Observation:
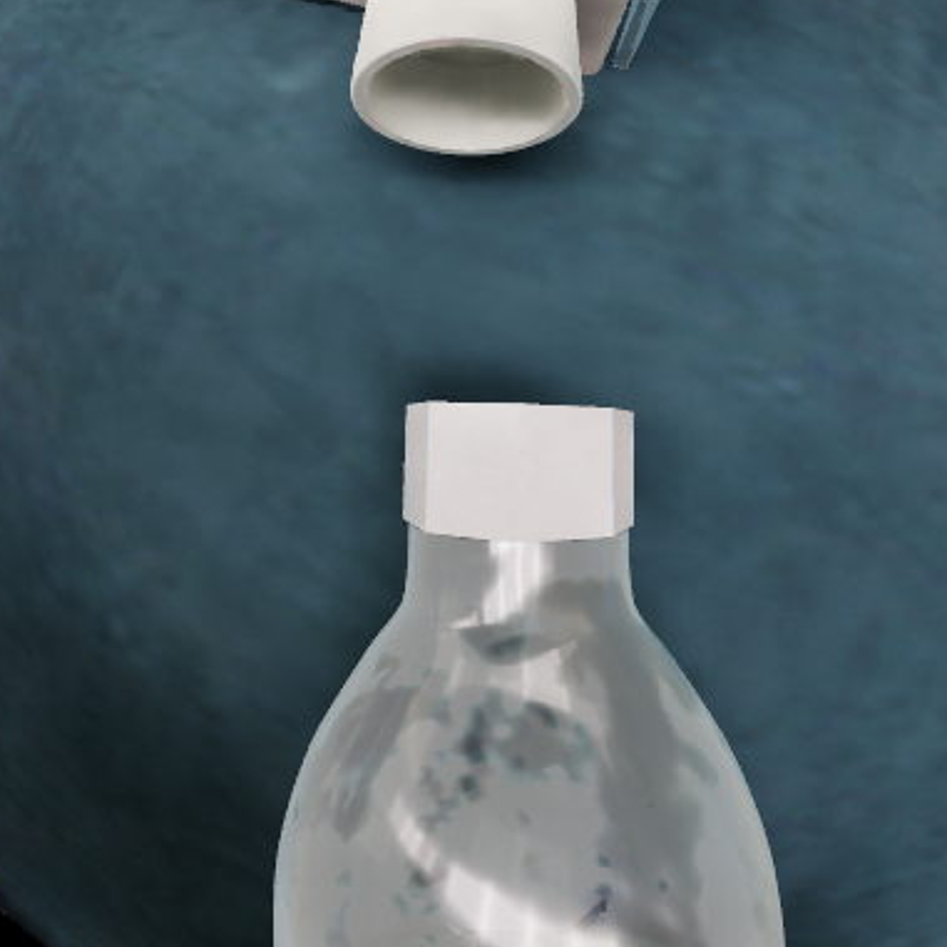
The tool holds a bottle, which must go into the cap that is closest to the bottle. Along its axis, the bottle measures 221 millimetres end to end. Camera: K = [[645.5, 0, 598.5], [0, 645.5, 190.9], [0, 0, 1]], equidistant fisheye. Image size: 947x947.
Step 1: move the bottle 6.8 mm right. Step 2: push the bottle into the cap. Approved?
Not yet. That move goes the wrong way. Tilt the bottle's back end 3° right, pivoting on its leading end. Move the bottle 6.8 mm left. Then guide it straight in.
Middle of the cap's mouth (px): (466, 105)
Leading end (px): (520, 410)
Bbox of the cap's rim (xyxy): [364, 46, 567, 149]
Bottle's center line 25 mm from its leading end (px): (518, 615)
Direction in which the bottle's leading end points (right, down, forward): [0.00, -0.93, 0.38]
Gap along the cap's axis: 40.5 mm
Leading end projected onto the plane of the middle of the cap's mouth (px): (515, 105)
